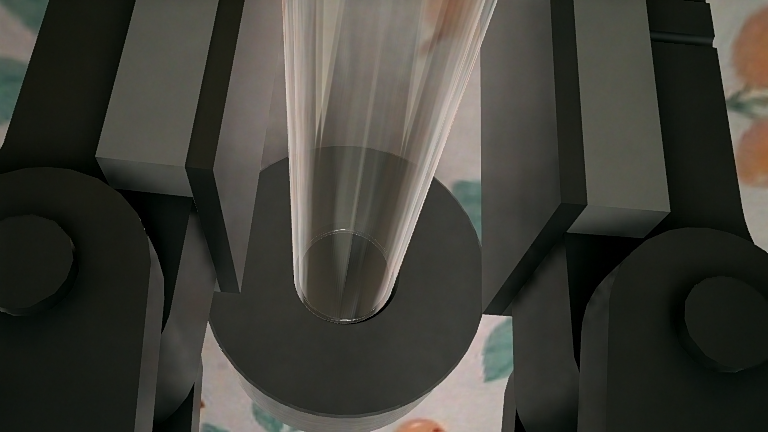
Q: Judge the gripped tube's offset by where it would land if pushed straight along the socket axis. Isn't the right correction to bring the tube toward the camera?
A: No
